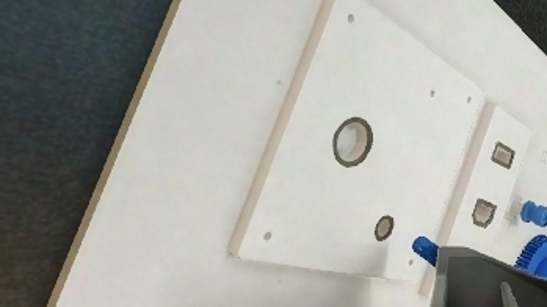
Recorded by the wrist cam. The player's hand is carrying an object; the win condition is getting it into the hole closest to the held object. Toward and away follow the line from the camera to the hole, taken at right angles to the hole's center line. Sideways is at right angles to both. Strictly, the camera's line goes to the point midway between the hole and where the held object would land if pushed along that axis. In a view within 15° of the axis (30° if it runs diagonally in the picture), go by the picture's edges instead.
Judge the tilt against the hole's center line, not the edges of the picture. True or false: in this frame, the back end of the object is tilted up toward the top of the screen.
False
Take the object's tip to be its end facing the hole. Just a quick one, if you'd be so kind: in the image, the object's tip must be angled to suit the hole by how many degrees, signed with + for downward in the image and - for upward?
+8°
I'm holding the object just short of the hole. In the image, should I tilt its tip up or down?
Down
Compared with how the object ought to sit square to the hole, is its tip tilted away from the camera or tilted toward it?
Away from the camera
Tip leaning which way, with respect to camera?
Away from the camera.
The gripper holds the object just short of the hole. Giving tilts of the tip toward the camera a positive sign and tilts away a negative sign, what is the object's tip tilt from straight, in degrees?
-9°
